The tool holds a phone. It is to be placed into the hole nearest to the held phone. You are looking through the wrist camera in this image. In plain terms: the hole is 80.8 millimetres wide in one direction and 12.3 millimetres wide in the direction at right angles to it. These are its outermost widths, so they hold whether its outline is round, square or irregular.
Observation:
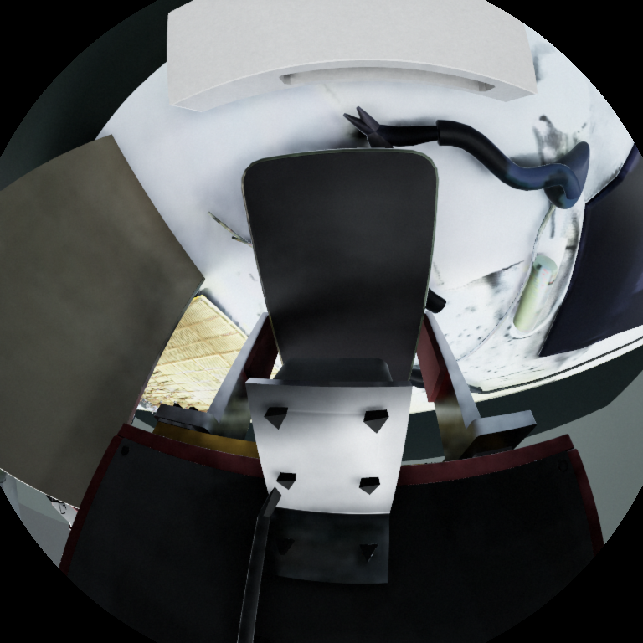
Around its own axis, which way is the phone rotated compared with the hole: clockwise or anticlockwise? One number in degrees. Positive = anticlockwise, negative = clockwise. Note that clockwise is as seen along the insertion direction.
-1
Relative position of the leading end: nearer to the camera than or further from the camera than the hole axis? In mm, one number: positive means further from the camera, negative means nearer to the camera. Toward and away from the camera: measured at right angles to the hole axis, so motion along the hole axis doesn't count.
4
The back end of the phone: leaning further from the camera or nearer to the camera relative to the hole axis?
Further
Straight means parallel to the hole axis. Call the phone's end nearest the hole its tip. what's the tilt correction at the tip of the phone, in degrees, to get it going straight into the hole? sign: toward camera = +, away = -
-3°
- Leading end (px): [336, 149]
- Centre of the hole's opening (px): [391, 73]
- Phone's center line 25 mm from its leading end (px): [340, 208]
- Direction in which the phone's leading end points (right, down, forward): [-0.09, -0.80, -0.60]
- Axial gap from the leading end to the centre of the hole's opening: 31 mm
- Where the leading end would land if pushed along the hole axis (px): [329, 78]
